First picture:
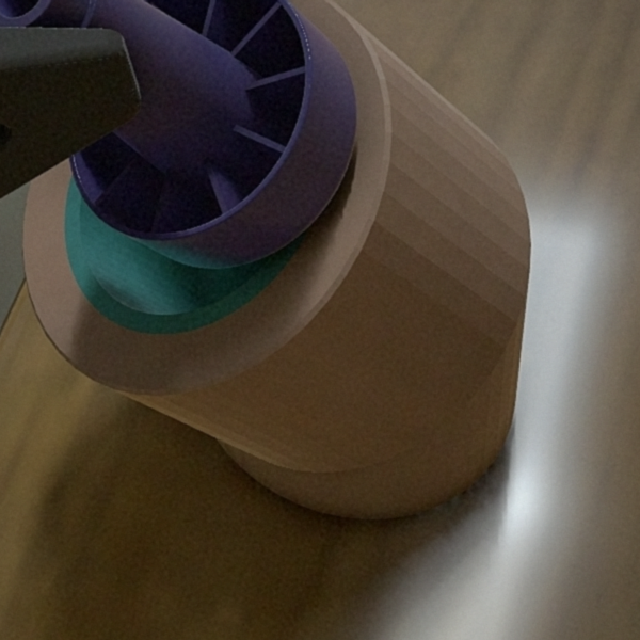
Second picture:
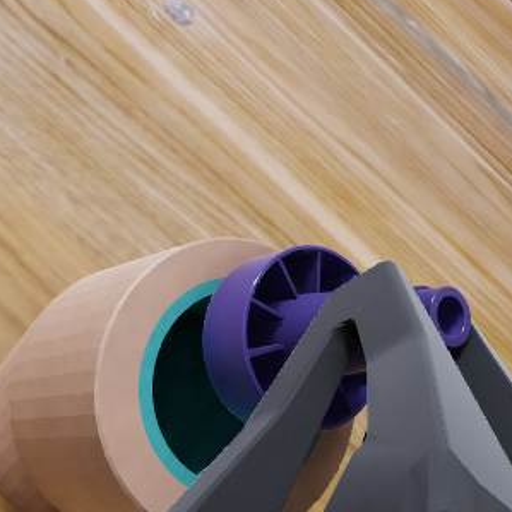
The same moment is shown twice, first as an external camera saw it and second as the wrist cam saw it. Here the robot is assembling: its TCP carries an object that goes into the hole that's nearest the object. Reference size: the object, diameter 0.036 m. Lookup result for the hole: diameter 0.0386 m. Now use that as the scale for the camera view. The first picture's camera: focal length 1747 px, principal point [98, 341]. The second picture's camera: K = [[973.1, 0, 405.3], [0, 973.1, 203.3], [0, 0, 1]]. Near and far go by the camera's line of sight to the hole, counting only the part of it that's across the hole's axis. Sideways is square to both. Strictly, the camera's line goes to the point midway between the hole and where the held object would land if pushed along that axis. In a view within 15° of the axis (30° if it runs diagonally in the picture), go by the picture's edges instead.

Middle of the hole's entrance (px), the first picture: [191, 180]
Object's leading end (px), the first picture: [244, 147]
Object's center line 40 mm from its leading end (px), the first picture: [71, 24]
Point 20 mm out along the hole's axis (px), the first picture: [102, 122]
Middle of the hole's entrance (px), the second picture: [240, 386]
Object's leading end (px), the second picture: [269, 343]
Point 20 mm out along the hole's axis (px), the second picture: [298, 380]
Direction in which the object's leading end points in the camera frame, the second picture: [-0.72, 0.19, 0.67]
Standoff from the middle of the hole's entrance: 2.0 mm
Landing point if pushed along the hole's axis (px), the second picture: [263, 344]
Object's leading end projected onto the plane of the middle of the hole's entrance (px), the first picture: [252, 152]

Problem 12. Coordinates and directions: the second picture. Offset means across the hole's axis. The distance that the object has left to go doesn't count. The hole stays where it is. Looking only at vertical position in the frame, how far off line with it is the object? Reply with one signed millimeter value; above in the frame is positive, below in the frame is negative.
+7.8 mm

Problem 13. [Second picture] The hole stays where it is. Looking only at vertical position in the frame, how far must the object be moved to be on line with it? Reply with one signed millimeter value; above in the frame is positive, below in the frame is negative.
-7.8 mm

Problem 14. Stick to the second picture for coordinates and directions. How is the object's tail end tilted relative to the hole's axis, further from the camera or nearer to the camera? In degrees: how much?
Further, 4.3°

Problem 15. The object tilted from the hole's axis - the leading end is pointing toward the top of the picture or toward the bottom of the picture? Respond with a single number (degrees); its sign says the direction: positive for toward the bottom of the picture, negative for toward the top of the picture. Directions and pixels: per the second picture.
0.2

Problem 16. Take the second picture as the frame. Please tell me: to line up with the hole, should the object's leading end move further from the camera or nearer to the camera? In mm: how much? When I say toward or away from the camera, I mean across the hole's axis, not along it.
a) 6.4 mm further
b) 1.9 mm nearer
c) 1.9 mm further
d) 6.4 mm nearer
d

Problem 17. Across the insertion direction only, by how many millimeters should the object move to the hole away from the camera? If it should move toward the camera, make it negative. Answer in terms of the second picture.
-6.4 mm

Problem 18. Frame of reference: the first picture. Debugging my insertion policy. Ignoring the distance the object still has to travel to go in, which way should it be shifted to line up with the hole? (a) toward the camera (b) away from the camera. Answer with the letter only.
b

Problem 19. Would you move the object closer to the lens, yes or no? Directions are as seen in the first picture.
No

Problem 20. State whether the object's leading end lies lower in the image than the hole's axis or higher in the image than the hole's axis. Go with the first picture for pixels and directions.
Higher
